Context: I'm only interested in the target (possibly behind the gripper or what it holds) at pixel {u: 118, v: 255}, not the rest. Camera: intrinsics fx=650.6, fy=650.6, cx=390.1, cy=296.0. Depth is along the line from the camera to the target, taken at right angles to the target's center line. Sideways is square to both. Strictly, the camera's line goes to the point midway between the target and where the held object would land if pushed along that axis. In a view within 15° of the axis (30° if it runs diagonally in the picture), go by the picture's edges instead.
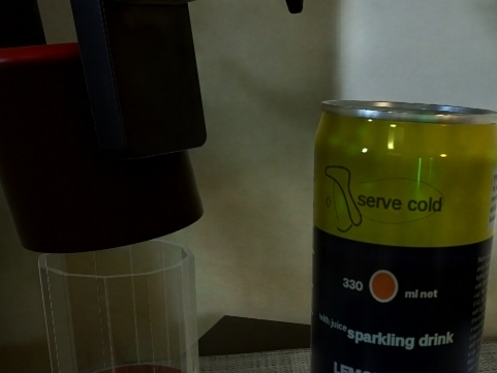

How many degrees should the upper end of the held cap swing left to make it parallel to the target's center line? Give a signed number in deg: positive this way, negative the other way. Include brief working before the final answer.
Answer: Leading end at (116, 225)
30 mm back along its center line: (81, 86)
If it were straight, that would be at (104, 85)
The difference has a component of 23.8 px left
At about 5.27 px/mm, that's 23.8 / 5.27 = 4.5 mm
Its upper end leans asin(4.5 / 30) = 9° that way, so its leading end points right
=> -9
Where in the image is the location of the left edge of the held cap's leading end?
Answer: (20, 242)
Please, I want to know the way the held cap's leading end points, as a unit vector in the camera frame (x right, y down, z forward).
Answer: [0.08, 0.92, 0.38]
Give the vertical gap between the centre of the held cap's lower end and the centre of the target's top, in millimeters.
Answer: 7.1
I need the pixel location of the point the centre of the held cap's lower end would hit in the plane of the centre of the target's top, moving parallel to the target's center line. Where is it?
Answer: (118, 256)
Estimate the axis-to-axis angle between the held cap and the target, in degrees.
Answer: 9
